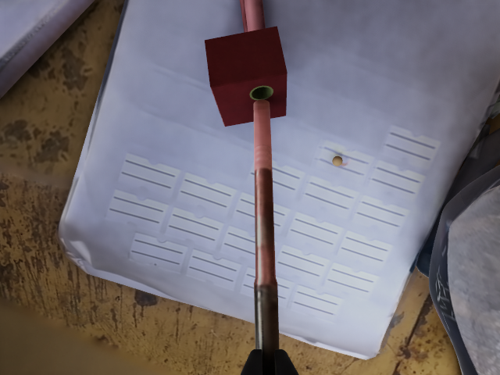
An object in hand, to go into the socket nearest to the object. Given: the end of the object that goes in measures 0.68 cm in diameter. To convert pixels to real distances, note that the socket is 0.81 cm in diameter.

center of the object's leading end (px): [261, 102]
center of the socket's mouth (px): [261, 93]
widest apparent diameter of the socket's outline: 20 px
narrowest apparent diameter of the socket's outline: 12 px
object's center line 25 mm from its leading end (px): [262, 156]
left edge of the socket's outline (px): [251, 95]
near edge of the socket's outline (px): [260, 87]
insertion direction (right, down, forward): [-0.14, -0.94, 0.31]
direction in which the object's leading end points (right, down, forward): [-0.01, -0.94, 0.34]
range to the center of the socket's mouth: 13.3 cm
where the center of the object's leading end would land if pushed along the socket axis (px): [261, 99]
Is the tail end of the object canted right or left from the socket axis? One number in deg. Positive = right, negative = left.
-8
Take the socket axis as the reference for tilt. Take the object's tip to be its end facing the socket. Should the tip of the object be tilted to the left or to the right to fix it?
The tip should be tilted to the left.
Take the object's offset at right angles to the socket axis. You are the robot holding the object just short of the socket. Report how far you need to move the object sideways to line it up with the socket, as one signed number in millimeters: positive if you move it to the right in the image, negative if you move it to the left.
+0.6 mm
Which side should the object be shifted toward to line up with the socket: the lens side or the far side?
the lens side
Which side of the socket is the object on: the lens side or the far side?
the far side
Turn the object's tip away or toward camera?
toward
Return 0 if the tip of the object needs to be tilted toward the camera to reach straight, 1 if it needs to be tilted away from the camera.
0
